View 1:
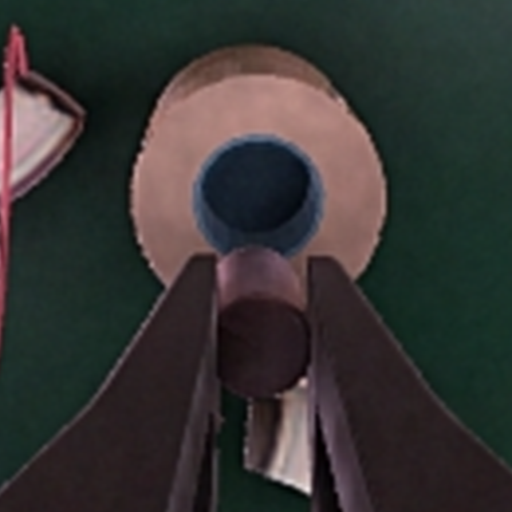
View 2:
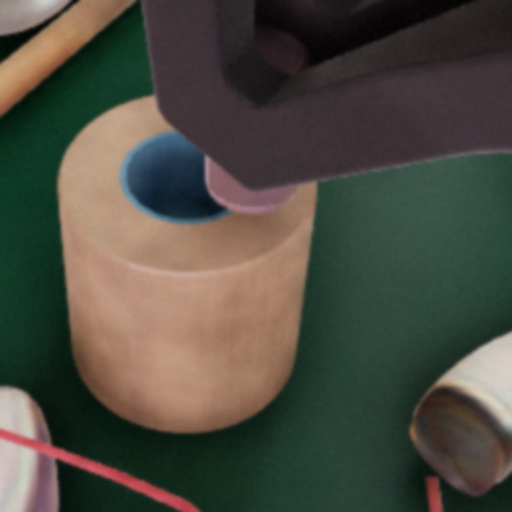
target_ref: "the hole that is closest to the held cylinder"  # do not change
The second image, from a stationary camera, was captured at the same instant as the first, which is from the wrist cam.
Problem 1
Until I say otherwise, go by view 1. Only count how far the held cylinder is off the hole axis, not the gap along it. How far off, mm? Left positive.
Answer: 1.9 mm

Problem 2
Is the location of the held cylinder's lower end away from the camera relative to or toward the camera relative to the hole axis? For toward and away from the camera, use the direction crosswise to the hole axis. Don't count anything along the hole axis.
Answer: away
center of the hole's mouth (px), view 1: (258, 200)
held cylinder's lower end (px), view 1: (254, 289)
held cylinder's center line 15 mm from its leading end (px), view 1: (259, 334)
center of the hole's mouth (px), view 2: (186, 174)
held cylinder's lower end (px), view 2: (252, 184)
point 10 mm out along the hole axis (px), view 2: (187, 113)
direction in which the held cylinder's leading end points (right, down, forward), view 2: [0.04, 0.74, 0.67]
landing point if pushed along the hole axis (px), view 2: (250, 211)
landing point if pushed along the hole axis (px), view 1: (252, 276)
